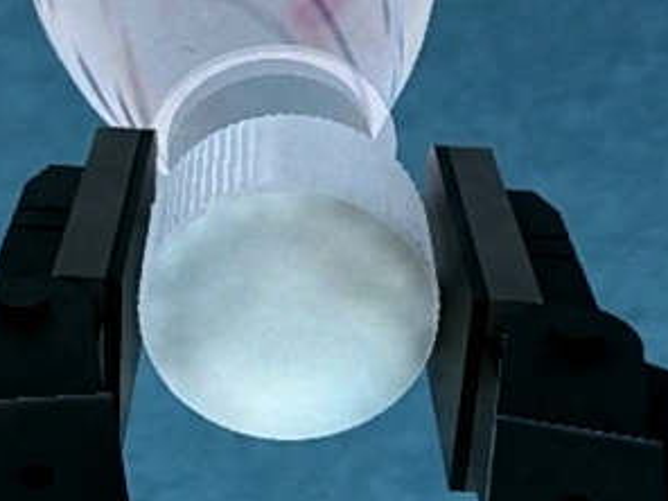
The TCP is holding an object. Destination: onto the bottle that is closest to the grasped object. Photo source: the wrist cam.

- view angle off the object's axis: 29°
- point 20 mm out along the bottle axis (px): [289, 265]
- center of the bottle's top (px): [270, 159]
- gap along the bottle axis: 15 mm
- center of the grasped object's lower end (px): [287, 239]
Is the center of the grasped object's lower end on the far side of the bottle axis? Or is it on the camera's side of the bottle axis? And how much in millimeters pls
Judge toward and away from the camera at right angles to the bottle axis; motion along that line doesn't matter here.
0 mm
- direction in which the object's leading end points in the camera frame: [0.02, -0.40, 0.92]
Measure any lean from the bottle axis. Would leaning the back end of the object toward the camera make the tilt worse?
Yes
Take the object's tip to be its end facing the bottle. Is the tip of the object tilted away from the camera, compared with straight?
Yes
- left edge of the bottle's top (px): [144, 182]
